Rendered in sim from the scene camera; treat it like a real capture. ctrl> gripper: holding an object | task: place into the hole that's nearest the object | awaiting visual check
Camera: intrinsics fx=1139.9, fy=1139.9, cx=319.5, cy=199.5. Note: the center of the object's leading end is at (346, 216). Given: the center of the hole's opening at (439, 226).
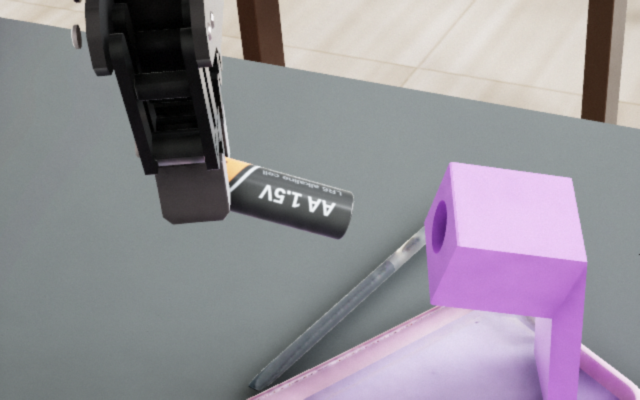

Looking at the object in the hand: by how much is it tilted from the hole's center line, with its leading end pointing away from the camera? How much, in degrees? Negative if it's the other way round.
6

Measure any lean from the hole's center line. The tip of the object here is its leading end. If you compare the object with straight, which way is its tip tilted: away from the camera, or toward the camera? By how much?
Away from the camera, 6 degrees

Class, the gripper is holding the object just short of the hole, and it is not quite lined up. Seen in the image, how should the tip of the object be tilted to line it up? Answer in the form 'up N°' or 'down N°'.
up 8°

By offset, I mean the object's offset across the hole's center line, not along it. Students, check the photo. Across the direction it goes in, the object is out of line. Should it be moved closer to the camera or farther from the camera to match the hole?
Closer
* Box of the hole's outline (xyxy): [431, 200, 446, 253]
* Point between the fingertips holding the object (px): (200, 199)
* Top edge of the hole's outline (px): (442, 200)
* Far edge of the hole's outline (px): (432, 226)
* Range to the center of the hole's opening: 32.2 cm
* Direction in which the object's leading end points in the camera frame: [0.94, 0.26, 0.24]
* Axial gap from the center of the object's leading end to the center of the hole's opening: 25.5 mm
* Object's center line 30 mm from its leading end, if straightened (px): (241, 203)
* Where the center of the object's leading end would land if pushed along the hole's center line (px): (433, 227)
